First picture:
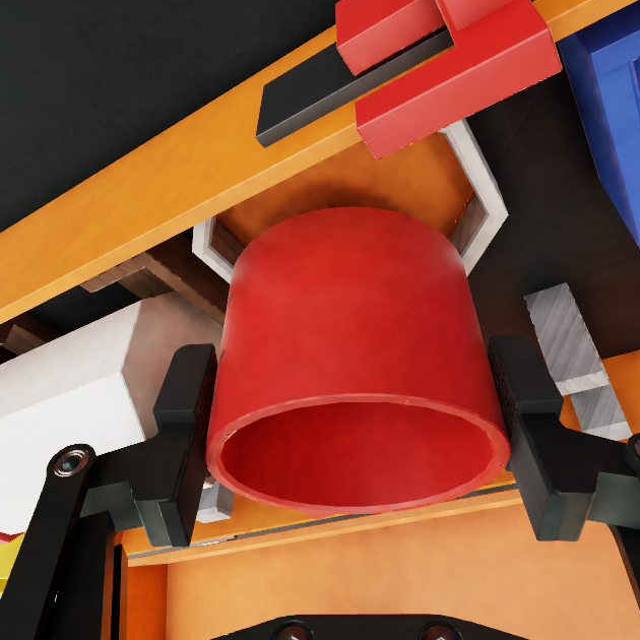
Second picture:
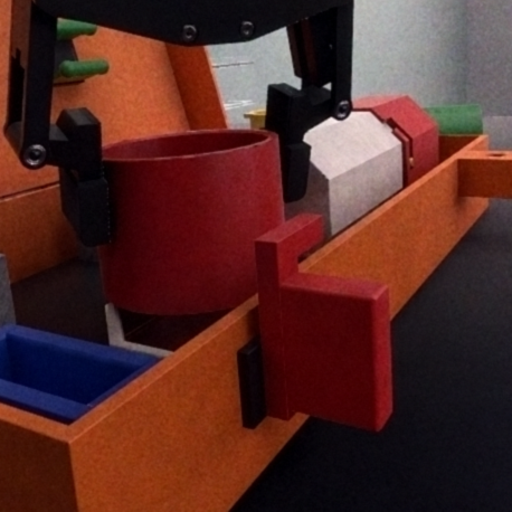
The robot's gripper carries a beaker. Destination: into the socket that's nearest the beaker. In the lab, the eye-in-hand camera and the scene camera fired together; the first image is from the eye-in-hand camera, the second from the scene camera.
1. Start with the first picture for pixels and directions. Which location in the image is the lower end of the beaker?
[347, 291]
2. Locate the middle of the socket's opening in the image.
[343, 234]
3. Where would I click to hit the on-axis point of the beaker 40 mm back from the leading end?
[355, 456]
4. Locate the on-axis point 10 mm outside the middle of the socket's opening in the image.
[344, 267]
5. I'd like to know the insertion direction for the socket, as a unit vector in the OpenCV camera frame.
[0.01, -0.72, 0.69]
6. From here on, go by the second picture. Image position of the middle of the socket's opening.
[224, 303]
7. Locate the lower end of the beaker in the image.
[196, 278]
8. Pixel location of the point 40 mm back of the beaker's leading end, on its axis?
[182, 149]
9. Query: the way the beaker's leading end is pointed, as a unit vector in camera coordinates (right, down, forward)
[0.09, 0.97, 0.21]
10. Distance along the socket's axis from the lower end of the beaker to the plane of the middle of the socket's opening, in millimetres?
3.0 mm
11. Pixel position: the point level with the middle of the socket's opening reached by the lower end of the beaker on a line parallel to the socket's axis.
[197, 288]
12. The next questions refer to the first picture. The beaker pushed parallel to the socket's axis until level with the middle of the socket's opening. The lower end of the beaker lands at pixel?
[346, 282]
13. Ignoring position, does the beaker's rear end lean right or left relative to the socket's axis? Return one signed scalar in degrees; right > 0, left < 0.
1
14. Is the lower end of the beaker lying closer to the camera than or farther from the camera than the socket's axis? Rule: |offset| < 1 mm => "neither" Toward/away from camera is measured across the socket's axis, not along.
Farther
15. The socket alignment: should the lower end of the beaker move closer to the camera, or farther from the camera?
Closer
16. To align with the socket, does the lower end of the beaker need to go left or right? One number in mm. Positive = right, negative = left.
-0.4
